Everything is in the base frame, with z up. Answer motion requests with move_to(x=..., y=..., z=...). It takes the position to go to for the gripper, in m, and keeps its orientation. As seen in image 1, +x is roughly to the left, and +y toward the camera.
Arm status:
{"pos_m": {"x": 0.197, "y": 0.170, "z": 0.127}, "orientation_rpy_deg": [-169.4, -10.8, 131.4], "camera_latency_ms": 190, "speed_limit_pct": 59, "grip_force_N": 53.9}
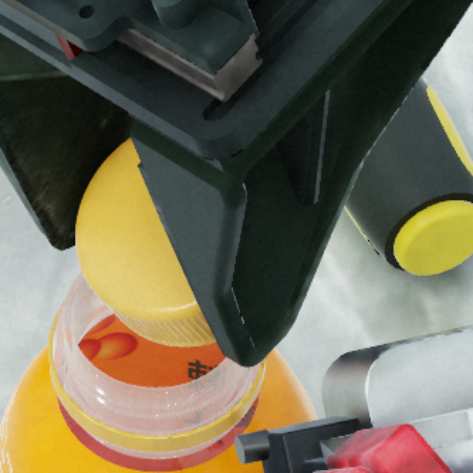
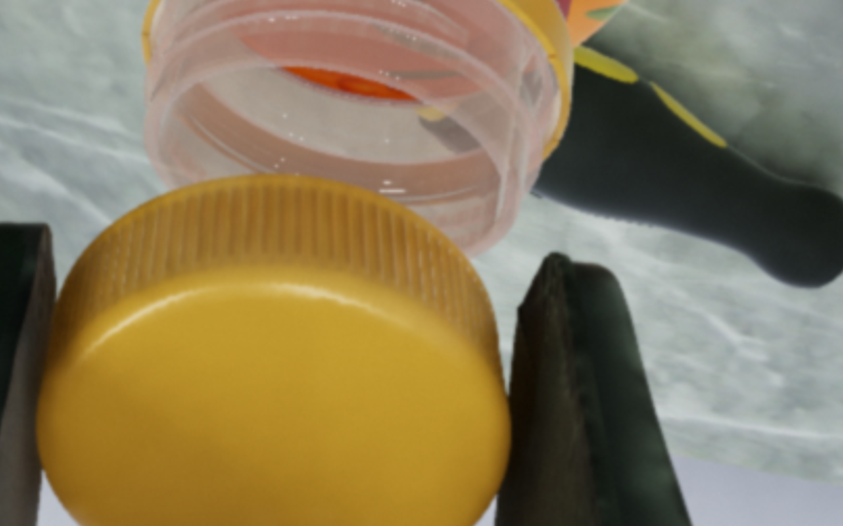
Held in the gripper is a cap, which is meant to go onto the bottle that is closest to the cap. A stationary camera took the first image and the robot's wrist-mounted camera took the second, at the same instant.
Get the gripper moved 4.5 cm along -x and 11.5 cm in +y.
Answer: move_to(x=0.152, y=0.285, z=0.127)
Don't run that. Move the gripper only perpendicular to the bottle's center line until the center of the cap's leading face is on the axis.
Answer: move_to(x=0.206, y=0.176, z=0.127)
